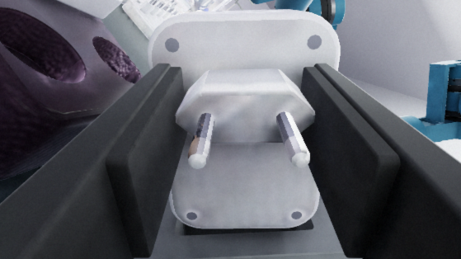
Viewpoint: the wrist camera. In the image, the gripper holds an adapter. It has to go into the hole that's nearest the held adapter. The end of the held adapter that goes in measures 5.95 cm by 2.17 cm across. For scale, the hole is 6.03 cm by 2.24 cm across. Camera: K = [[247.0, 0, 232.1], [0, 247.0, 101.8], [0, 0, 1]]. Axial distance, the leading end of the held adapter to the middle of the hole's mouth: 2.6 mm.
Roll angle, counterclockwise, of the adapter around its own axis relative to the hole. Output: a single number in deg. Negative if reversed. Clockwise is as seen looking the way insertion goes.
-3.7

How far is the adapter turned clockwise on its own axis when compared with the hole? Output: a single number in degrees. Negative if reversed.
3.7

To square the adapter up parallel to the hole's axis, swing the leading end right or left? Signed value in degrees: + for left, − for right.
1.4

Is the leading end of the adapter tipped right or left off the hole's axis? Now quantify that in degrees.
1.4 degrees right

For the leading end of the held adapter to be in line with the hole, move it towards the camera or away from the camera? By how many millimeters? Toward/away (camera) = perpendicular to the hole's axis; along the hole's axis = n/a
1.9 mm away

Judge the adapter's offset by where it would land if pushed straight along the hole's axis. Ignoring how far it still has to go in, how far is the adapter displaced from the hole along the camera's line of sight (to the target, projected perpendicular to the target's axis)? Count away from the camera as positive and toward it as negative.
-1.9 mm

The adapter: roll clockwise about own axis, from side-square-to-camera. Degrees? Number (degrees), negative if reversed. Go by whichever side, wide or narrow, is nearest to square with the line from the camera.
-1.3
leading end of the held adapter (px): (243,210)
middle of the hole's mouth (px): (243,211)
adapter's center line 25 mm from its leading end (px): (243,165)
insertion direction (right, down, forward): [0.00, 0.92, 0.39]
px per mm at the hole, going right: 2.2
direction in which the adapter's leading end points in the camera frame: [0.02, 0.92, 0.38]
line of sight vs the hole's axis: 43.2 degrees
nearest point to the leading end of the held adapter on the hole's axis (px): (243,207)
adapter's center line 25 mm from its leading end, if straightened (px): (244,165)
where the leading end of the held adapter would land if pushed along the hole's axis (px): (243,215)
